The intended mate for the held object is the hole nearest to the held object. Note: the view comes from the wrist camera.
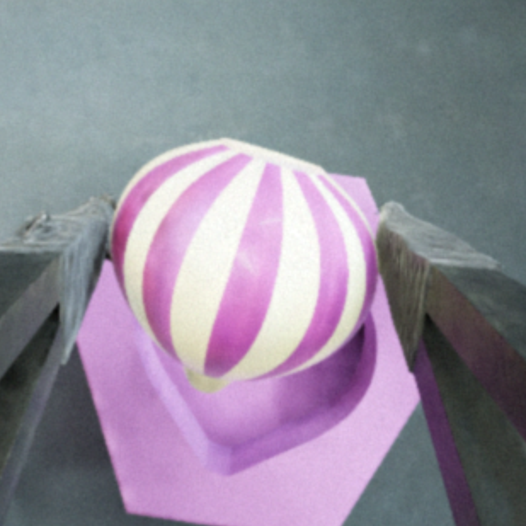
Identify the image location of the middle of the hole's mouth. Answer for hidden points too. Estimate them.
(253, 334)
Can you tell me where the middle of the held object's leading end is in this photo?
(243, 249)
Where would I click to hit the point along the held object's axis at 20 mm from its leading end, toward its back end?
(245, 280)
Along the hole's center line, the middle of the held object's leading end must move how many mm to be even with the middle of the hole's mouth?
Hard to tell when looking along the axis: about 14 to 33 mm. A side view would help.
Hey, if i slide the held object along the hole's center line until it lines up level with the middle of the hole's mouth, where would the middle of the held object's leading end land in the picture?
(244, 239)
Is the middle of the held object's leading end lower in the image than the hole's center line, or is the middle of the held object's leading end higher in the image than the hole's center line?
Higher
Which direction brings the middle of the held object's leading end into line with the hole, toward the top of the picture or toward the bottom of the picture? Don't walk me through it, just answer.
Down
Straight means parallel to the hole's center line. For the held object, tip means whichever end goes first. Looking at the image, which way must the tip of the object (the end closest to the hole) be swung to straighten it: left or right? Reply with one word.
right
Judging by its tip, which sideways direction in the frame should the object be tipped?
Right
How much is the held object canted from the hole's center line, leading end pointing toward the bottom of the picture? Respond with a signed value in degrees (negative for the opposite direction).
-11
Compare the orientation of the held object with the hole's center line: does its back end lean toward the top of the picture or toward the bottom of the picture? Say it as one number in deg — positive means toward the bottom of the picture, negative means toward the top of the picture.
11
